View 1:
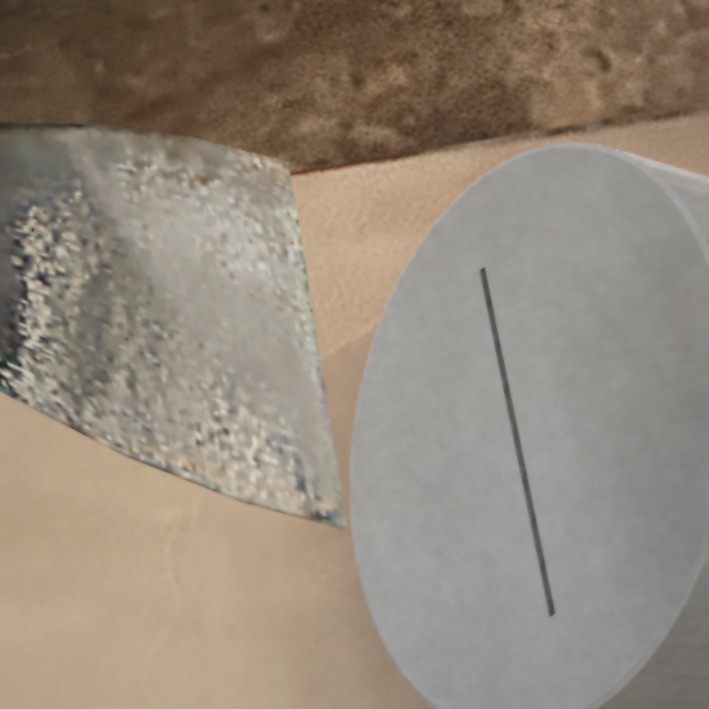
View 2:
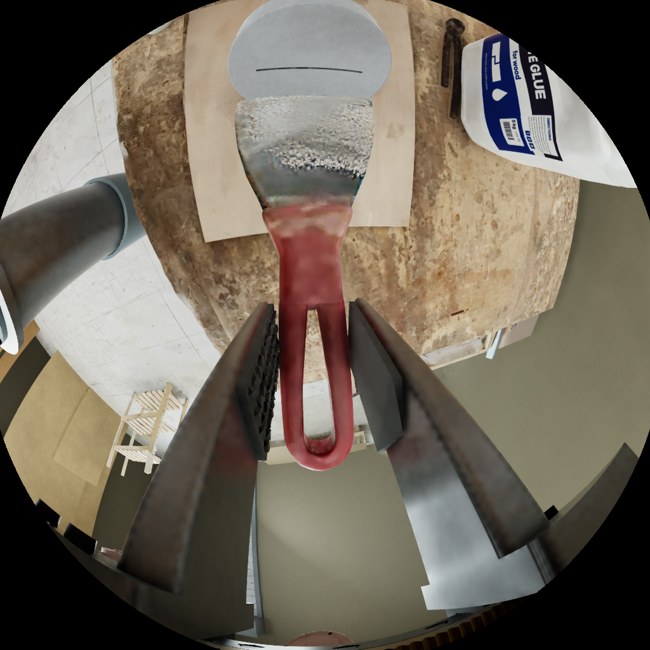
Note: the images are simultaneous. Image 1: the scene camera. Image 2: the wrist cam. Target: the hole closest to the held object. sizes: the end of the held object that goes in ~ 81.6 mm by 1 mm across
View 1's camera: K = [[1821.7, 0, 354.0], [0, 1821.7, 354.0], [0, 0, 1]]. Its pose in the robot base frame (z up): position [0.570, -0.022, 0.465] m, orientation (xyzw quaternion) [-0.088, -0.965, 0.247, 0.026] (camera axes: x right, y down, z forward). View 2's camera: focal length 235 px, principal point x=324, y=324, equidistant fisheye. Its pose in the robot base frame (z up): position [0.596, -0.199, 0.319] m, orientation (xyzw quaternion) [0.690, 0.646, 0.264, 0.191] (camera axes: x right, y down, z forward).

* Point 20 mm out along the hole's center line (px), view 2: x=310, y=80
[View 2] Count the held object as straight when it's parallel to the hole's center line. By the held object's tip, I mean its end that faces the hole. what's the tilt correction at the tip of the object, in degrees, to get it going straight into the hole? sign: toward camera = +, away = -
+4°
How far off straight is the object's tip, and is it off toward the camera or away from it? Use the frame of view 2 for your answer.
4°, away from the camera
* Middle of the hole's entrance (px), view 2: x=309, y=68
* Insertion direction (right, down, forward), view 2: [-0.05, -1.00, -0.07]
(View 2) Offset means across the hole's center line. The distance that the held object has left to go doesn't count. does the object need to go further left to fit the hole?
no
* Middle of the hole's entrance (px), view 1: x=515, y=433
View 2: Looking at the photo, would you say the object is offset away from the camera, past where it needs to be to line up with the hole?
No
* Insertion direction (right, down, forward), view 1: [0.82, 0.16, 0.54]
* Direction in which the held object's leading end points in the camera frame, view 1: [0.78, 0.20, 0.59]
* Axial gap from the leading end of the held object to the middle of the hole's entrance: 59 mm
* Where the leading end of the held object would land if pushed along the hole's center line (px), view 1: x=550, y=383
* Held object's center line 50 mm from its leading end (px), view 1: x=87, y=275
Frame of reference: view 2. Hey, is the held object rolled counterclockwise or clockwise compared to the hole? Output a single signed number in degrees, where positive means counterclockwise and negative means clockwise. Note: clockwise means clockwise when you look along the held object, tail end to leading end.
1
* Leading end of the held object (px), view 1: x=314, y=335
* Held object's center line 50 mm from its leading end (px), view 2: x=305, y=148
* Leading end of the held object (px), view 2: x=304, y=95
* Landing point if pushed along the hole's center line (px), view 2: x=304, y=55
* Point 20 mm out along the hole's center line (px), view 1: x=440, y=419
